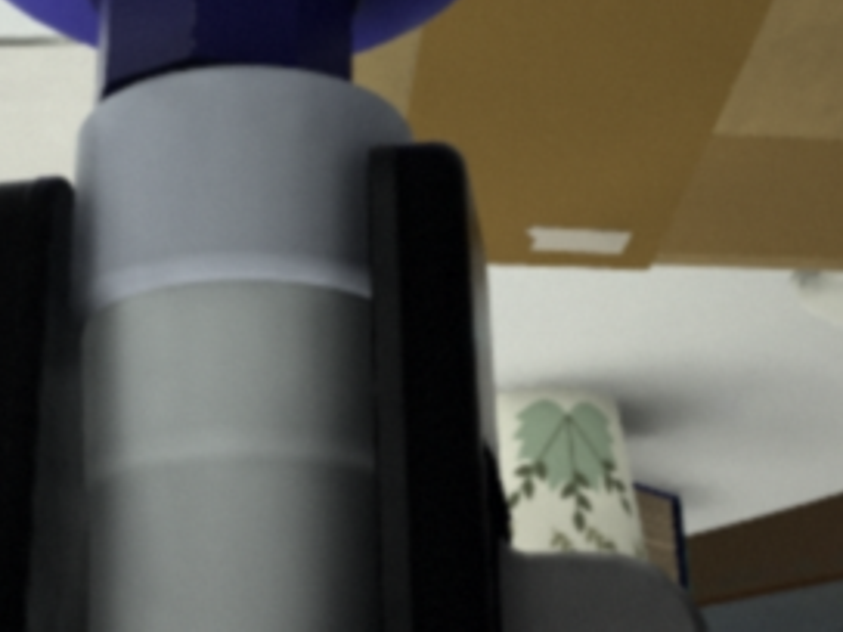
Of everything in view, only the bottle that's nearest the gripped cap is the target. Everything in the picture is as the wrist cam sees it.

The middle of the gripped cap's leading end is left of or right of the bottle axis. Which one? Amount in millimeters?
1.9 mm right

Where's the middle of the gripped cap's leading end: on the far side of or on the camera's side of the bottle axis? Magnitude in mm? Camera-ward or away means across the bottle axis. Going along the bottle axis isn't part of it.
0.4 mm to the camera's side
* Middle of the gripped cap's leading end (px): (246, 140)
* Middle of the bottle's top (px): (222, 120)
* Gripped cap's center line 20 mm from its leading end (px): (244, 403)
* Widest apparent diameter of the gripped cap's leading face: 337 px
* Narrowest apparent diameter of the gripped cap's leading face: 142 px
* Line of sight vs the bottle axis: 63 degrees
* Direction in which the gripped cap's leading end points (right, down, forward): [-0.02, -0.88, 0.47]
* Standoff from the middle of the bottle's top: 1.9 mm
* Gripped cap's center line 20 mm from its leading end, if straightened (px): (240, 401)
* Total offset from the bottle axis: 1.9 mm
